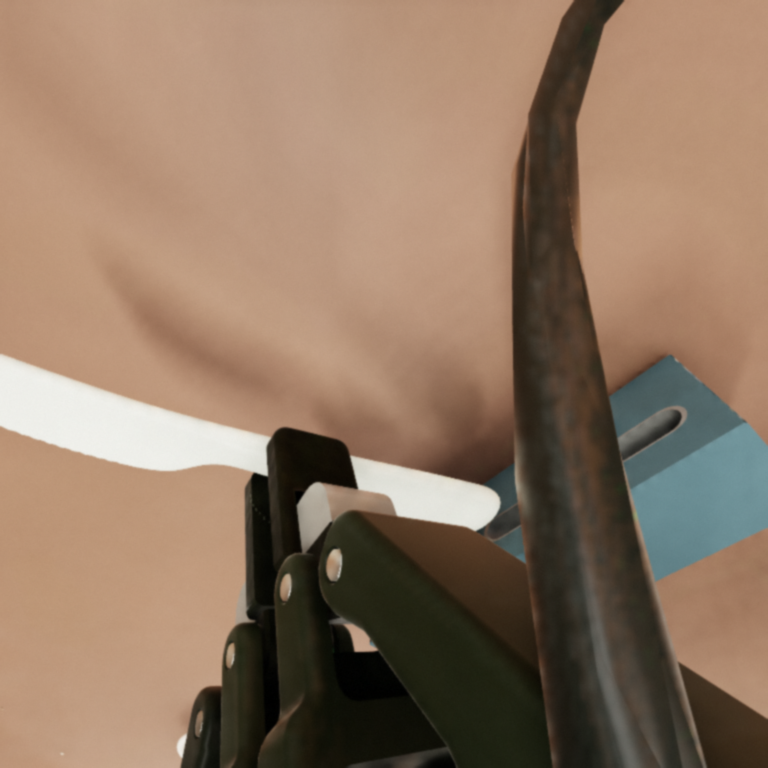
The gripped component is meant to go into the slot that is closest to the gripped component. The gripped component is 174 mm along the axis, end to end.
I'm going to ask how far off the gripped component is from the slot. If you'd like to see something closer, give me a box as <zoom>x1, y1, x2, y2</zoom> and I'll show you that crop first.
<zoom>300, 370, 570, 640</zoom>
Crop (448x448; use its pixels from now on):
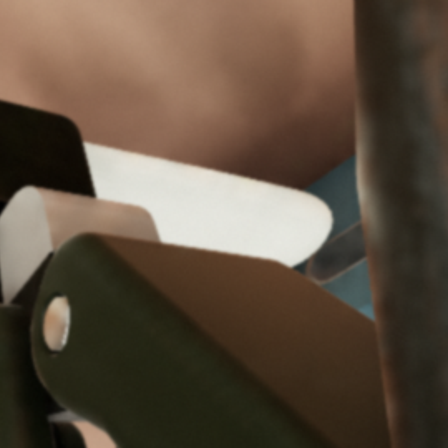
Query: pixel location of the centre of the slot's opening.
(356, 243)
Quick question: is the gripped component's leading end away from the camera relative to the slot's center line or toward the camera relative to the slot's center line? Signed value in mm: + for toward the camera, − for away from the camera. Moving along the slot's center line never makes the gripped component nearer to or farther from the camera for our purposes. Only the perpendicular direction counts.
-0.7
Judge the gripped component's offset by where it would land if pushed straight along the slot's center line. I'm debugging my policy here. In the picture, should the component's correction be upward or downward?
Upward
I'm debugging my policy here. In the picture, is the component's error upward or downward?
Downward
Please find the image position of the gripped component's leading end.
(314, 244)
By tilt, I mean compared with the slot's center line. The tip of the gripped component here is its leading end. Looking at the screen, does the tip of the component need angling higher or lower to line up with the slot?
Lower
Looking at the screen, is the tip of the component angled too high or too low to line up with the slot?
Too high
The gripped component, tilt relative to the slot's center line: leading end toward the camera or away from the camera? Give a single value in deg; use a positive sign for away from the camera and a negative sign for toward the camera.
+7.8
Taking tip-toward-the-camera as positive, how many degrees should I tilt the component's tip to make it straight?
7.8 degrees
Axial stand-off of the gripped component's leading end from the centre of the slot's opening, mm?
8.2 mm
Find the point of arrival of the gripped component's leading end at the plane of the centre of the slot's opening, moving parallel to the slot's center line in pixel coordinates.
(339, 263)
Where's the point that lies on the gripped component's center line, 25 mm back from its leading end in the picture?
(223, 219)
